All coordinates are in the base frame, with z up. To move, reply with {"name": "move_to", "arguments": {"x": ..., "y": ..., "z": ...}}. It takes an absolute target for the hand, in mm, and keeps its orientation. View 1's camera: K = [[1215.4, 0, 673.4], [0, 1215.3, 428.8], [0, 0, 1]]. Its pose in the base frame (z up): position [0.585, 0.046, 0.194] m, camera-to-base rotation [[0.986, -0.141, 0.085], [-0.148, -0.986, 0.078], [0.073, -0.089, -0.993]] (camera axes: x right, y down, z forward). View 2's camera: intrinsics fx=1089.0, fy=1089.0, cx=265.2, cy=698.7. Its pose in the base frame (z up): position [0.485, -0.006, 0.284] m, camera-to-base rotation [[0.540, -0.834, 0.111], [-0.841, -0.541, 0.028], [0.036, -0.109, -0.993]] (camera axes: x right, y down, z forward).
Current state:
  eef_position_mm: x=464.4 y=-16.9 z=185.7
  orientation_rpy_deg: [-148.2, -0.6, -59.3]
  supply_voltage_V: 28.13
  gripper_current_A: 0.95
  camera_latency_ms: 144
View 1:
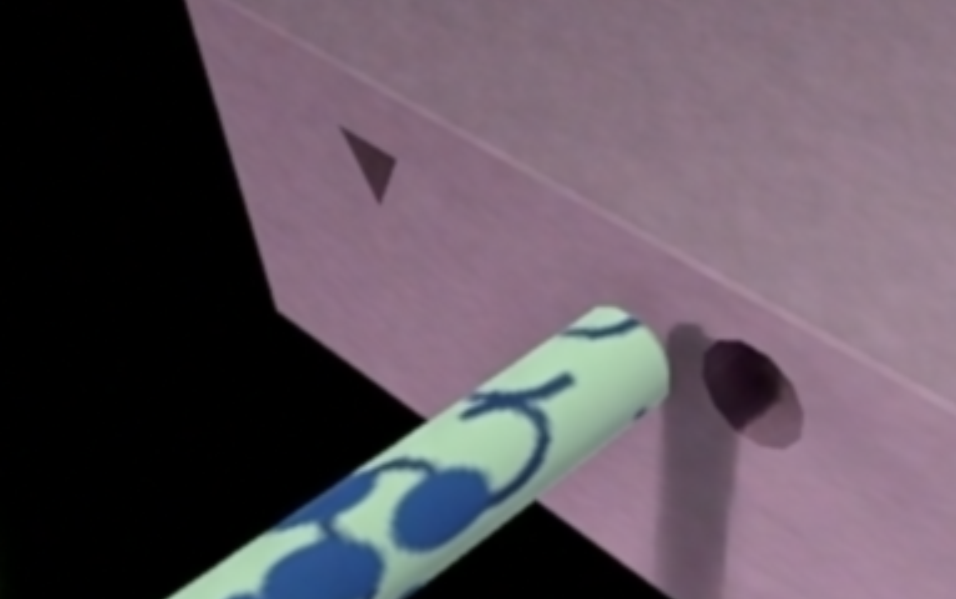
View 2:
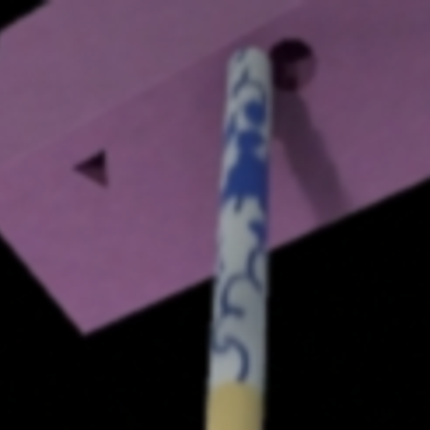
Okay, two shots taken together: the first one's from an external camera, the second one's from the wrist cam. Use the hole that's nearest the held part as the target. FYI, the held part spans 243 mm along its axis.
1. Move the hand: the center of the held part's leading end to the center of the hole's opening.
{"name": "move_to", "arguments": {"x": 472.1, "y": -20.2, "z": 179.9}}
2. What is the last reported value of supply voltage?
28.13 V
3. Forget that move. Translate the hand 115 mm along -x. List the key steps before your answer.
Now at x=464.4 y=-16.9 z=185.7
Move by x=-115.0 y=0.0 z=0.0
x: 464.4 - 115.0 = 349.4
y: -16.9 + 0.0 = -16.9
z: 185.7 + 0.0 = 185.7
Final answer: {"name": "move_to", "arguments": {"x": 349.4, "y": -16.9, "z": 185.7}}
